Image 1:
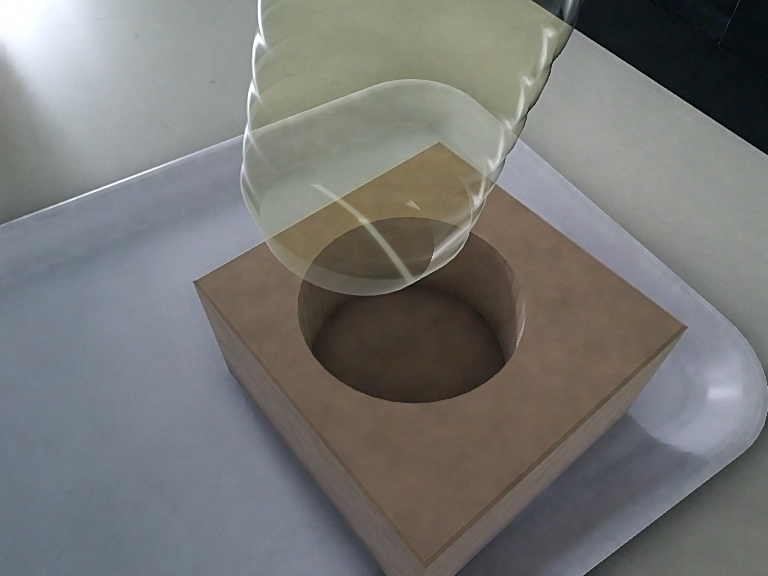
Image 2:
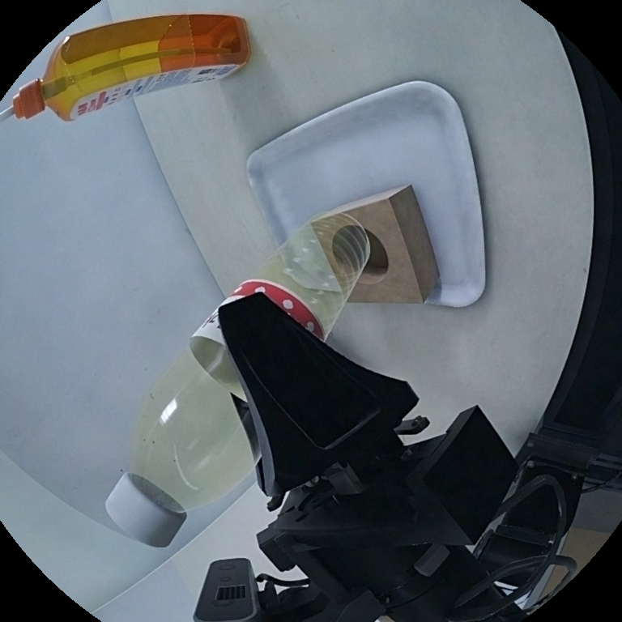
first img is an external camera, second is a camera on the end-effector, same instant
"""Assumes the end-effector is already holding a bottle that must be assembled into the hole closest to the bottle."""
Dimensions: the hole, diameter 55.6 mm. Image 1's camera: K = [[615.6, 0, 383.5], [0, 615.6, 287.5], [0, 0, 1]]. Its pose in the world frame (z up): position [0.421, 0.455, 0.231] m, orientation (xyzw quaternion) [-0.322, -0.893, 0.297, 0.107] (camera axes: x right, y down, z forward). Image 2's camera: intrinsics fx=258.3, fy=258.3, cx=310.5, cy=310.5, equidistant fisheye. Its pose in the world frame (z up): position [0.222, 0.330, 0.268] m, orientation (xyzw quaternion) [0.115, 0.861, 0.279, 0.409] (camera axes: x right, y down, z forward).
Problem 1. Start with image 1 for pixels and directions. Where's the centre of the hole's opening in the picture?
(411, 299)
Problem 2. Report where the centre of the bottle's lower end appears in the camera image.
(349, 226)
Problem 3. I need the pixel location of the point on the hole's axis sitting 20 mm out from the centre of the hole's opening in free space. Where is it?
(414, 246)
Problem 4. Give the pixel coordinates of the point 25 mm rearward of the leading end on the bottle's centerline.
(373, 145)
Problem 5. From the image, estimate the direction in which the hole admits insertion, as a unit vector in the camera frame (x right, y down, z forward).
[0.00, 0.60, 0.80]
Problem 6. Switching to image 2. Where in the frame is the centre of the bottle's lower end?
(340, 237)
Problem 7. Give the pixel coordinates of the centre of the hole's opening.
(358, 255)
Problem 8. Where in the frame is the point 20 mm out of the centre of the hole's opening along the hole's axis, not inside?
(345, 267)
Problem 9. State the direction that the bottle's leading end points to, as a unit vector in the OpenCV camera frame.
[0.42, -0.65, 0.63]
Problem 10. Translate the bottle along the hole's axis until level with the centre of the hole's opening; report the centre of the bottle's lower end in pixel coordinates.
(347, 233)
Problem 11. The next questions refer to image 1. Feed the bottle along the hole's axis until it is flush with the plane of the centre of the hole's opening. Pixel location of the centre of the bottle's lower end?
(351, 251)
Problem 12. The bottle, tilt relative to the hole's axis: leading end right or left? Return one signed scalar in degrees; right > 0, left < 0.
-14
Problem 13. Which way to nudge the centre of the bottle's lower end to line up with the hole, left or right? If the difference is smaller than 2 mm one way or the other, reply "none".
Right
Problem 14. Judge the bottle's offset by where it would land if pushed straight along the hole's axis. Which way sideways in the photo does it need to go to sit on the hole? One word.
right
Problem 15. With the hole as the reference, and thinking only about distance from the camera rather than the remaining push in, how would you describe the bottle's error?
Further from the camera than the target
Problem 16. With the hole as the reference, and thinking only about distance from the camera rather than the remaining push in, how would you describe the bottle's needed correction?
Closer to the camera
